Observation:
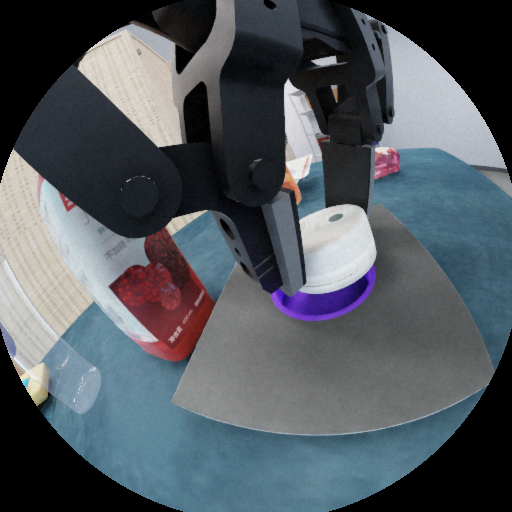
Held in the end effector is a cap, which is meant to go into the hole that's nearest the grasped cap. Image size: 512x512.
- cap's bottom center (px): x=331, y=261
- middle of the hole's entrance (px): x=321, y=275
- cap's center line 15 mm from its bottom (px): x=319, y=230
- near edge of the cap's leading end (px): x=338, y=290
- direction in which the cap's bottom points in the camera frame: [0.49, 0.81, 0.32]
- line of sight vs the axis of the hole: 49.8°
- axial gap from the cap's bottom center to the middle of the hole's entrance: 3.7 mm
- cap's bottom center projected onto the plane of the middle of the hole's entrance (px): x=332, y=267
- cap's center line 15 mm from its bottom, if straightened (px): x=324, y=230
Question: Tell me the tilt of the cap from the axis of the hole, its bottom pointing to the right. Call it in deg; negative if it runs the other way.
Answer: 8.0
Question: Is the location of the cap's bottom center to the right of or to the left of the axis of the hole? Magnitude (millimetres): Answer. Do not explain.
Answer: right, 5.7 mm
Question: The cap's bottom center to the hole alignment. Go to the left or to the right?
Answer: left
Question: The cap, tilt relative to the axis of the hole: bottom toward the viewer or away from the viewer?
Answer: toward
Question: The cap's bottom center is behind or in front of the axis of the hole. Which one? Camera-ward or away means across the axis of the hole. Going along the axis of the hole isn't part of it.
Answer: behind
